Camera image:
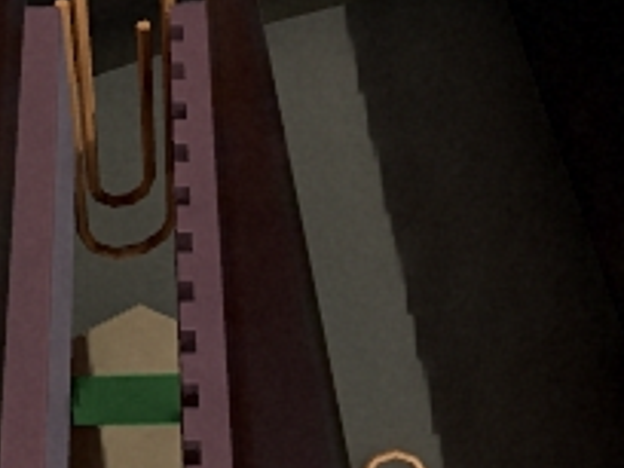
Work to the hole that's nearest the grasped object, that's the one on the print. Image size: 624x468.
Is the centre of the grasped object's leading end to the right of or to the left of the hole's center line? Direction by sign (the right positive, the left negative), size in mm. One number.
0.3
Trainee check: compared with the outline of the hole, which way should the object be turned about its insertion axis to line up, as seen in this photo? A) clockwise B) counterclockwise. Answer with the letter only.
A
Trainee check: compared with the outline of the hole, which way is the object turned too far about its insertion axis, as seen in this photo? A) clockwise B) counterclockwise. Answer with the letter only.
B
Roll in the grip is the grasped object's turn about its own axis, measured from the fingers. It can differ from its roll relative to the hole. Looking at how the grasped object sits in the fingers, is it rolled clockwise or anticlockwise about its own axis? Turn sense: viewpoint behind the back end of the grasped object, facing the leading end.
Anticlockwise
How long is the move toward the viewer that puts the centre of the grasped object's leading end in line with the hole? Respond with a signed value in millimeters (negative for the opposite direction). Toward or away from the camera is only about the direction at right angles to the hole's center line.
3.2
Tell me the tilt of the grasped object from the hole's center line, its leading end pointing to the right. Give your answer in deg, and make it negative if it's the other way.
-1
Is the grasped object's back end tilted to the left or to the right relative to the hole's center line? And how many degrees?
1° right
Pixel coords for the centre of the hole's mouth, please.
(140, 399)
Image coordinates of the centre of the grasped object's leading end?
(129, 254)
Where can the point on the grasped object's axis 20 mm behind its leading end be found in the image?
(121, 116)
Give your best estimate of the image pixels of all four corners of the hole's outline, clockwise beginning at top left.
(72, 377), (208, 374), (210, 422), (70, 424)
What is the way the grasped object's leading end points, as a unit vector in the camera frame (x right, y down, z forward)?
[0.05, 0.72, 0.70]
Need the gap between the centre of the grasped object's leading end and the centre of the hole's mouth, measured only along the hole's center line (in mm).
22.0
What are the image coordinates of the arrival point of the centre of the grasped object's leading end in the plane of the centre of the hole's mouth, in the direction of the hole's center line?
(140, 374)
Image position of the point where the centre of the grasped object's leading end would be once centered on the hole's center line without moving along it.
(128, 280)
